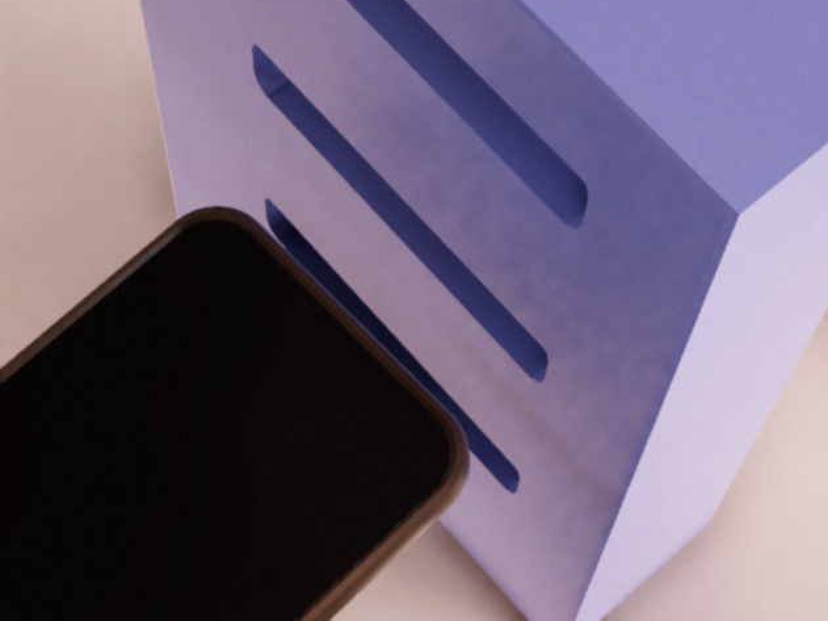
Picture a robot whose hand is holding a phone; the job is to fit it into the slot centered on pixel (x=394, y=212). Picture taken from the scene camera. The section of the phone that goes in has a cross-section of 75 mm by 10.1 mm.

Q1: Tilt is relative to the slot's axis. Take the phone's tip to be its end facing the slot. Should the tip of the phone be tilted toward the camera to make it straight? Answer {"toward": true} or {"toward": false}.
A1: {"toward": false}
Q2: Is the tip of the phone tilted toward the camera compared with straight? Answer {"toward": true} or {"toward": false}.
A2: {"toward": true}
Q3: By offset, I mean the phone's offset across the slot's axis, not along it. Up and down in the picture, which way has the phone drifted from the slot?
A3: Down
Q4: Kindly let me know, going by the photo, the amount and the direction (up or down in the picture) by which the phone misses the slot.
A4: Down, 11.5 mm
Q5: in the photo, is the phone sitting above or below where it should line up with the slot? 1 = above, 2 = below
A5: 2
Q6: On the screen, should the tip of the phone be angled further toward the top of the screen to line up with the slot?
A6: No
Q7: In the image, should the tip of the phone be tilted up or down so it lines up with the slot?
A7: down
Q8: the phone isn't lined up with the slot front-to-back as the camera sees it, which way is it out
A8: back, away from the camera
